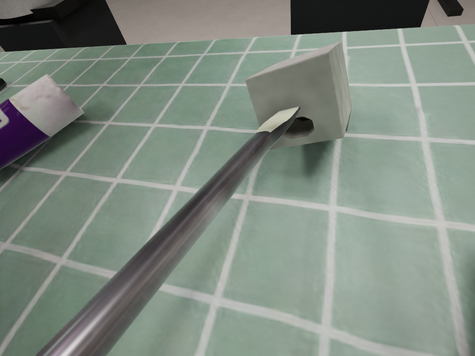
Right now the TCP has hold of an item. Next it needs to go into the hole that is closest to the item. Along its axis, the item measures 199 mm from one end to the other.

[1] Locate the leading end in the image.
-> (289, 110)

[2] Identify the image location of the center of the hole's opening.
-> (296, 128)

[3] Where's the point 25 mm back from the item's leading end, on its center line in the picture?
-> (264, 138)

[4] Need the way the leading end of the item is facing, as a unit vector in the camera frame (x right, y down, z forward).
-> [0.42, -0.50, 0.75]

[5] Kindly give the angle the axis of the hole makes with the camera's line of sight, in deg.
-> 24

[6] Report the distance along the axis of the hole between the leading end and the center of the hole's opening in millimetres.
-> 10.3 mm

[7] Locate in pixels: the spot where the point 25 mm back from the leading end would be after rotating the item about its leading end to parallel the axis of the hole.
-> (265, 137)

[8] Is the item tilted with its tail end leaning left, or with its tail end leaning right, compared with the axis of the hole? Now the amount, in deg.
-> 1° left

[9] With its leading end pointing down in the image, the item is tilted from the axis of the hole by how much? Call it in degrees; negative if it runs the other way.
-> -1

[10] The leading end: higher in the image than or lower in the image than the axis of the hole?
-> Higher

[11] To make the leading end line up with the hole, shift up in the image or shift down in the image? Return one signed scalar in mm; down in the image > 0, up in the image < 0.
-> 10.0

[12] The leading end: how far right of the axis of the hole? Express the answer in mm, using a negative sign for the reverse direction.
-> -1.3

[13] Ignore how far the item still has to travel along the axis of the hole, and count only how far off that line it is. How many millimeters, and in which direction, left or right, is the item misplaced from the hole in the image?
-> 1.3 mm, left
